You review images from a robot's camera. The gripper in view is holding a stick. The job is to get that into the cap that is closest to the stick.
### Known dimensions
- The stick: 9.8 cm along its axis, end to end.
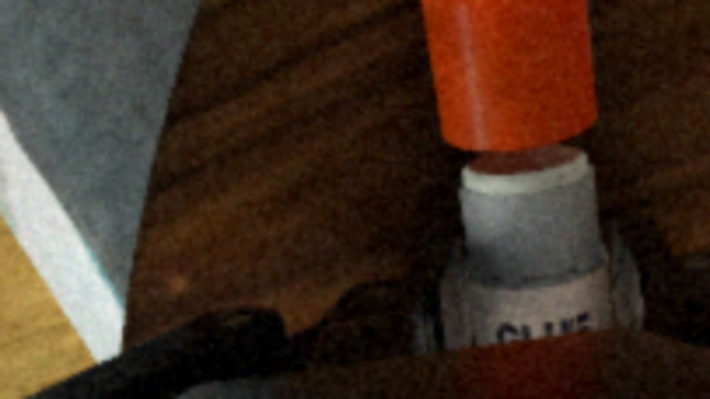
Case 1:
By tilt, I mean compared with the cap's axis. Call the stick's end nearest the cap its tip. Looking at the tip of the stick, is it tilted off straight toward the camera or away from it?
Away
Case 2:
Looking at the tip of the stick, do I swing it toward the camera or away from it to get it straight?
Toward
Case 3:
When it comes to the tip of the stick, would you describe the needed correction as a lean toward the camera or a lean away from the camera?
Toward
